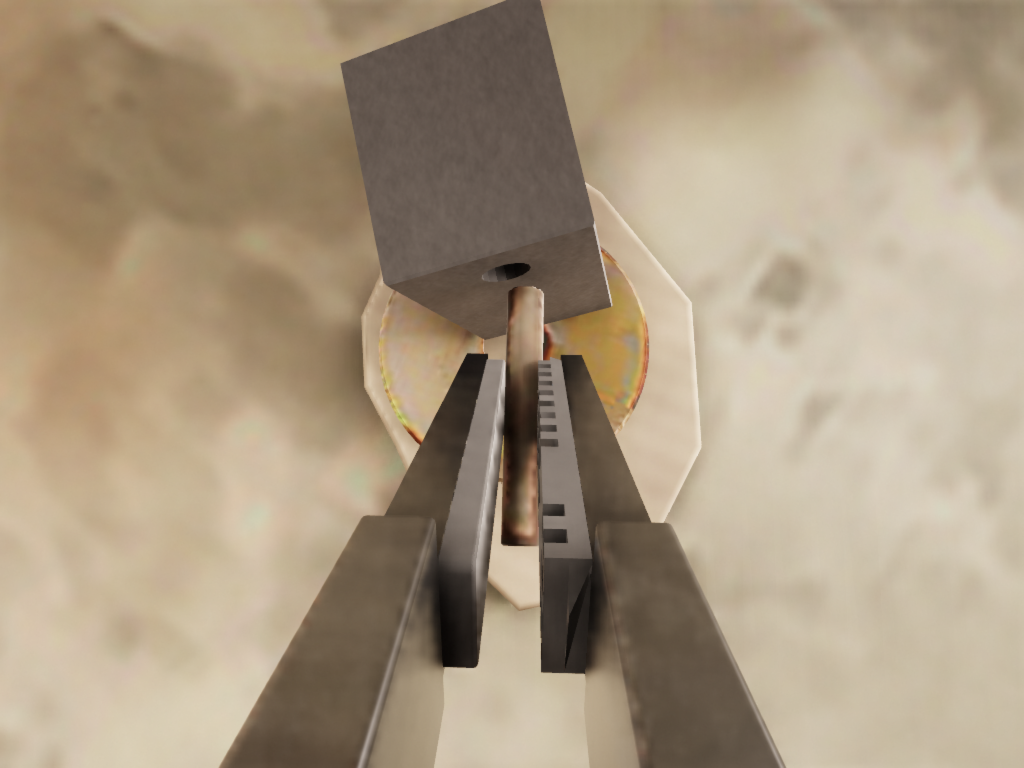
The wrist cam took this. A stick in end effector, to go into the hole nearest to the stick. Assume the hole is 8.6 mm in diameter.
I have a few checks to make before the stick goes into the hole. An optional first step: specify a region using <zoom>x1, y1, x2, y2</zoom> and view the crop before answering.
<zoom>400, 190, 650, 440</zoom>
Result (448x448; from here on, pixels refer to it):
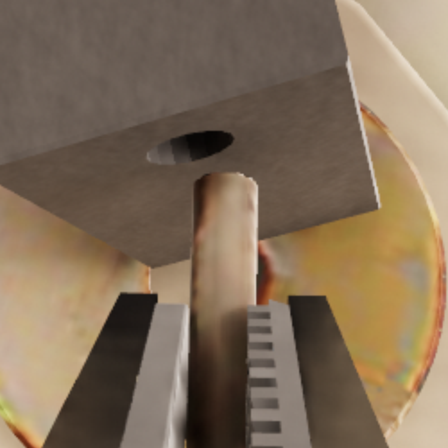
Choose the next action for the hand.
Tilt the stick's rear end 13° to the right and 9° further from the camera, pivoting on its leading end. Shift the stick 2.6 mm to the left and 3.1 mm nearer to the camera. Then guide it straight in.
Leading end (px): x=225, y=183
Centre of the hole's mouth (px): x=190, y=148
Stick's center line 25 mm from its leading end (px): x=220, y=433
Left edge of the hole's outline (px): x=146, y=158
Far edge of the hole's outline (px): x=193, y=161
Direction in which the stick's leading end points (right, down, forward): [0.02, -0.97, 0.25]
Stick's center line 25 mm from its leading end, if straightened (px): x=281, y=430
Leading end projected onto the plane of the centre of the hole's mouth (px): x=217, y=151
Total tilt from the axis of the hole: 16°
